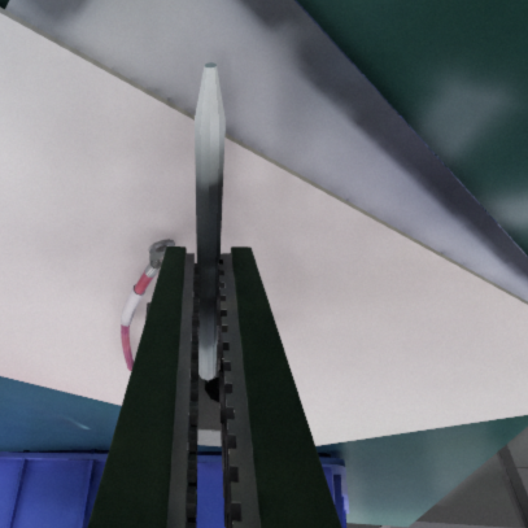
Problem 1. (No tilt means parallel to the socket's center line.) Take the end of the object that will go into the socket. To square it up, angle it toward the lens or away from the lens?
Away from the lens
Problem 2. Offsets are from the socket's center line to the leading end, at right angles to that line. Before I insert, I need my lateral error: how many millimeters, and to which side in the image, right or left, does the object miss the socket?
5 mm, left
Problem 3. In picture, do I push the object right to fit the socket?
Yes
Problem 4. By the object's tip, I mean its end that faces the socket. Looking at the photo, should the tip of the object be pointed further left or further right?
It should be pointed further left.
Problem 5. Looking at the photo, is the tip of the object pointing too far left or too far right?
It's pointing too far right.
